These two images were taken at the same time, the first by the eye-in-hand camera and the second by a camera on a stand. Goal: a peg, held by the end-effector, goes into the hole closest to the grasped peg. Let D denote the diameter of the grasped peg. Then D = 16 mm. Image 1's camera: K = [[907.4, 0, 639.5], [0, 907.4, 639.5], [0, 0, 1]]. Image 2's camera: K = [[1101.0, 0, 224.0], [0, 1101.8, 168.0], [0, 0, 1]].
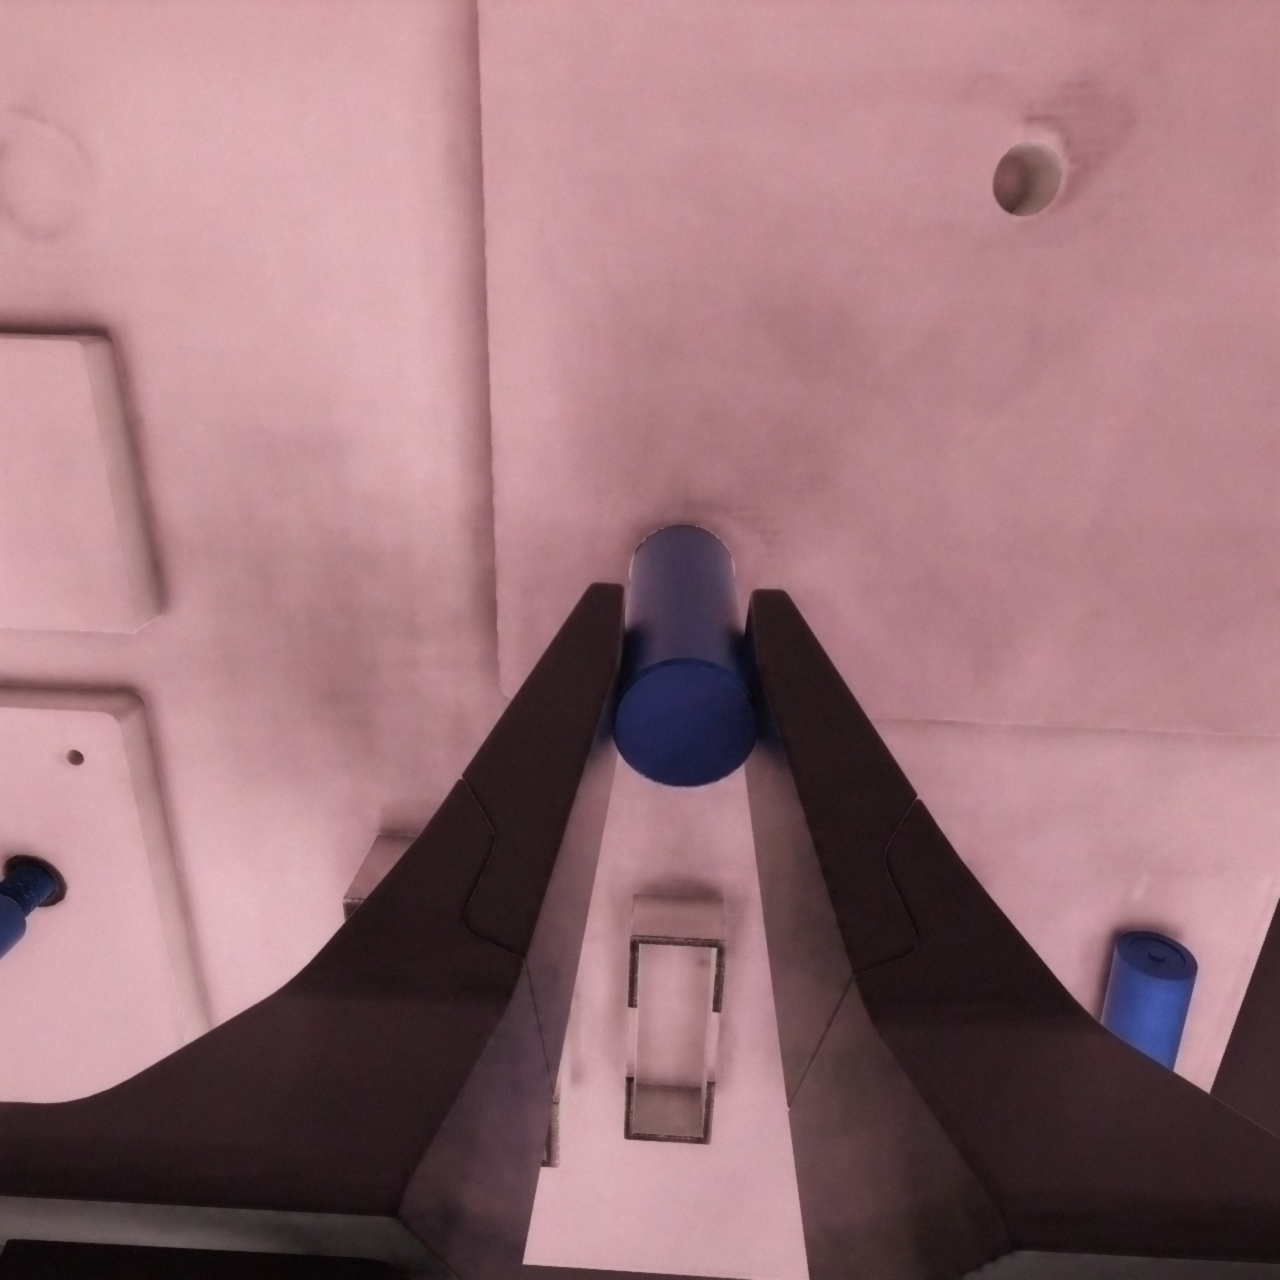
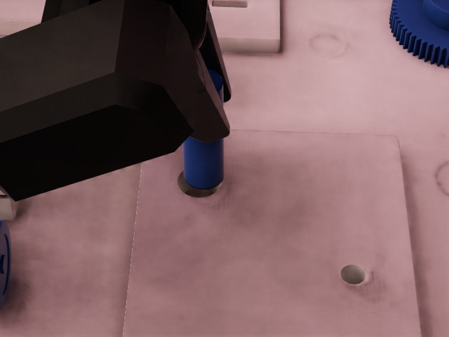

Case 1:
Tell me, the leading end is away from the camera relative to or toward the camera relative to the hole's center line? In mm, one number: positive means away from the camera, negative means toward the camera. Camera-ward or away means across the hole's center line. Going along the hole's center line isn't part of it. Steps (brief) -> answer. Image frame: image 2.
Image 2: leading end at (204, 175), hole at (199, 181)
Image 1: leading end at (682, 572), hole at (682, 577)
Let g be the gap along the axis, d the offset away from image 2's camera, and s the offset to the right in image 2
s ≈ 1.8 mm
In image 2 it looks 2.2 mm out along the axis: 0.68 g + 0.73 d = 2.2
In image 1 it looks 0.0 mm across the axis (right is positive): -1.0 d = 0.0
Solving: g = 3.2 mm, d = 0.0 mm
Final answer: 0.0
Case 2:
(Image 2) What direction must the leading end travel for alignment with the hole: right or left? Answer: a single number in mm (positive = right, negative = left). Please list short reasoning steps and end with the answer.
Leading end at (204, 175), hole at (199, 181)
Gap along the axis ≈ 3.3 mm
Pushed straight in, it lands at (203, 181)
Its miss has a component of 4.5 px right
Scale that way ≈ 2.51 px/mm
Offset = 4.5 / 2.51 = 1.8 mm
Final answer: -1.8
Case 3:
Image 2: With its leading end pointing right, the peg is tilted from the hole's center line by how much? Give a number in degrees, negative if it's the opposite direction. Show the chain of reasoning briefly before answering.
Leading end at (204, 175)
10 mm back along its center line: (203, 158)
If it were straight, that would be at (204, 158)
The difference has a component of 0.7 px left
At about 2.57 px/mm, that's 0.7 / 2.57 = 0.3 mm
Its tail end leans asin(0.3 / 10) = 2° that way, so its leading end points right
Final answer: 2
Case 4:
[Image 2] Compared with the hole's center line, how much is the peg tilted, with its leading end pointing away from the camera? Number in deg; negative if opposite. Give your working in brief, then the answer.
Leading end at (204, 175)
10 mm back along its center line: (203, 158)
If it were straight, that would be at (204, 158)
The difference has a component of 0.2 px toward the camera
At about 1.84 px/mm, that's 0.2 / 1.84 = 0.1 mm
Its tail end leans asin(0.1 / 10) = 1° that way, so its leading end points away from the camera
Final answer: 1
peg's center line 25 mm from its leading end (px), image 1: (683, 635)
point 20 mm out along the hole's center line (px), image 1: (681, 620)
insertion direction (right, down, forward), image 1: [0.05, -0.37, 0.93]
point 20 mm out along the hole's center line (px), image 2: (199, 145)
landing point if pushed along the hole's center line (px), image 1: (682, 566)
